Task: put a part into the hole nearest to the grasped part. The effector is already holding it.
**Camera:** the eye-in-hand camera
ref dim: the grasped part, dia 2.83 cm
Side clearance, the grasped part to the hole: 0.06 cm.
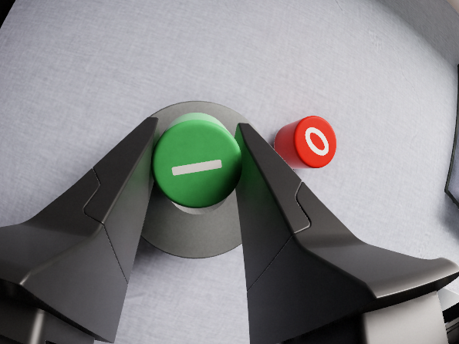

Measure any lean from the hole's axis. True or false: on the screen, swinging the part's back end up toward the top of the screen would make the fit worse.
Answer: False

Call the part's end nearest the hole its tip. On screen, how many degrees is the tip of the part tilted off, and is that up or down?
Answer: 17°, up

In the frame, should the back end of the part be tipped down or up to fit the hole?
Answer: up

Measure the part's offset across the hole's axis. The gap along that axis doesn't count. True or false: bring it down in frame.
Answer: True

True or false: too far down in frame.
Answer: False

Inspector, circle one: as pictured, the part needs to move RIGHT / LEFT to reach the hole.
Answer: Right

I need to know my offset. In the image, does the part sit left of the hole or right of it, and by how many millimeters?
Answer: Left of it, 1.7 mm

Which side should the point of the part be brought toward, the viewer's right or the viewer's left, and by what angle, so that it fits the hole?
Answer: The viewer's left, 5°

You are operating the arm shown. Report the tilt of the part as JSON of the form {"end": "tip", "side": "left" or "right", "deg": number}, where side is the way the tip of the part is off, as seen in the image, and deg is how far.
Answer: {"end": "tip", "side": "right", "deg": 5}
